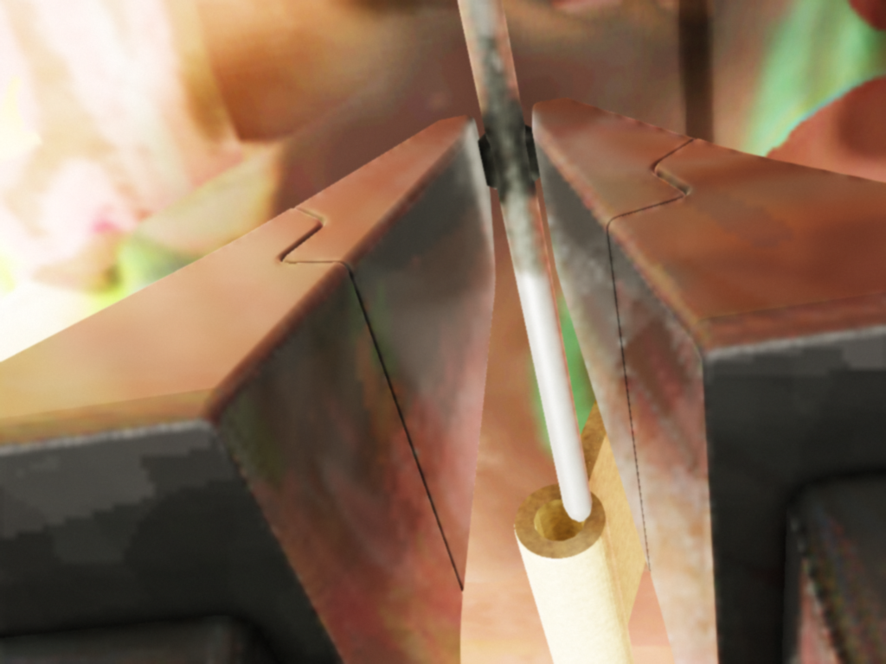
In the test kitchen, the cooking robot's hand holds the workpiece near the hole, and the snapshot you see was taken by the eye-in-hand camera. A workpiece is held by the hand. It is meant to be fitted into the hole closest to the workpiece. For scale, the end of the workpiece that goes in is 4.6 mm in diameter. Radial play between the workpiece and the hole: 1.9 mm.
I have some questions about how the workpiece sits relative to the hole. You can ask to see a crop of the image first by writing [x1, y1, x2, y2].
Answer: [500, 390, 700, 590]
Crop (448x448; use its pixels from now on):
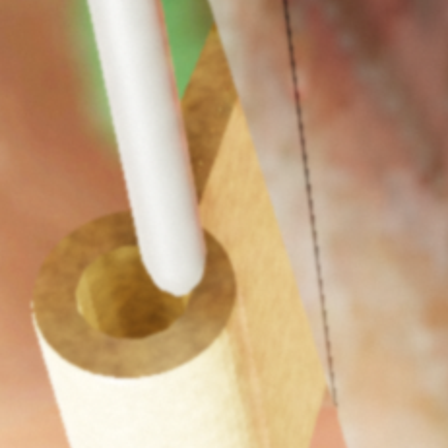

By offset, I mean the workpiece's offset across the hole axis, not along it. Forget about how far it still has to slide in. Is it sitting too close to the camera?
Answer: Yes

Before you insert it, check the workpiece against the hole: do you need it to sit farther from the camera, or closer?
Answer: Farther

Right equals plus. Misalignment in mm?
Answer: 3.3 mm

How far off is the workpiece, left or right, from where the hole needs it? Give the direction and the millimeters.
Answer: 3.3 mm right

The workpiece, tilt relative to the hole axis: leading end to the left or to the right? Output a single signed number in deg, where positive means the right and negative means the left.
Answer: -1

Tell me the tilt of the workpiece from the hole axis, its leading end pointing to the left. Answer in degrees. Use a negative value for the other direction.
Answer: 1

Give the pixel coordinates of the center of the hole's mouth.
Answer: [133, 291]

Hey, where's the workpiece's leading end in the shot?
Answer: [180, 286]

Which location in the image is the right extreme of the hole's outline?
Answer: [190, 279]

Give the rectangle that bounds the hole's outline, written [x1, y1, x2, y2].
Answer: [76, 245, 191, 338]

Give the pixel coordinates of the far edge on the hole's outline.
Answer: [123, 246]

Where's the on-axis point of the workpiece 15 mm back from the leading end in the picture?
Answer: [153, 148]

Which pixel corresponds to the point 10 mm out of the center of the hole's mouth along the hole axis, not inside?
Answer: [112, 205]

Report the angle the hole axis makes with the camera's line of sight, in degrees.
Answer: 37 degrees

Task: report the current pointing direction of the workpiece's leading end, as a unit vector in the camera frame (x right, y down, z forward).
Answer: [0.21, 0.74, 0.64]

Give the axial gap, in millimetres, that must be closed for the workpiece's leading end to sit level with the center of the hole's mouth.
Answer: 2.3 mm

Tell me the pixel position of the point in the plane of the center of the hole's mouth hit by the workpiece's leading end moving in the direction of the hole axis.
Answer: [184, 305]

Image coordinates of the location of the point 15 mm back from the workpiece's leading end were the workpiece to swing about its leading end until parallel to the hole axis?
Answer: [150, 151]
